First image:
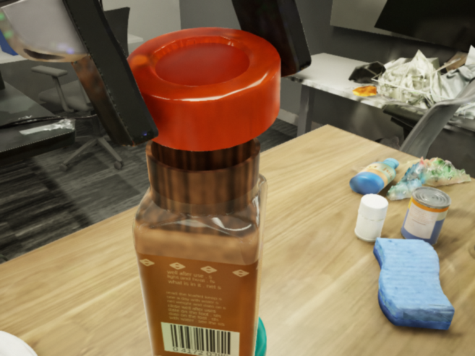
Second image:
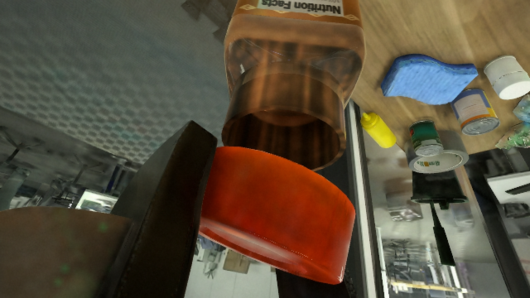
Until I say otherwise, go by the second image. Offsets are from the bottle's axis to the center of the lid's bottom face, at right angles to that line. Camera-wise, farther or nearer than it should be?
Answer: Farther
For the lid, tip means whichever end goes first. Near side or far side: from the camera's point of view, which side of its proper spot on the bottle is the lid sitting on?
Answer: Far side
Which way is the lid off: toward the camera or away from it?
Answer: Away from the camera, 1.8 mm.
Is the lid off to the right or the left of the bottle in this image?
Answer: The left
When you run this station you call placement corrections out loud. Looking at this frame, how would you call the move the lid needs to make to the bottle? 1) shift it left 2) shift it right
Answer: 2
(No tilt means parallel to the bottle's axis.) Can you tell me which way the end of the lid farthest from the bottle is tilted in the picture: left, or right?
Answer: Left
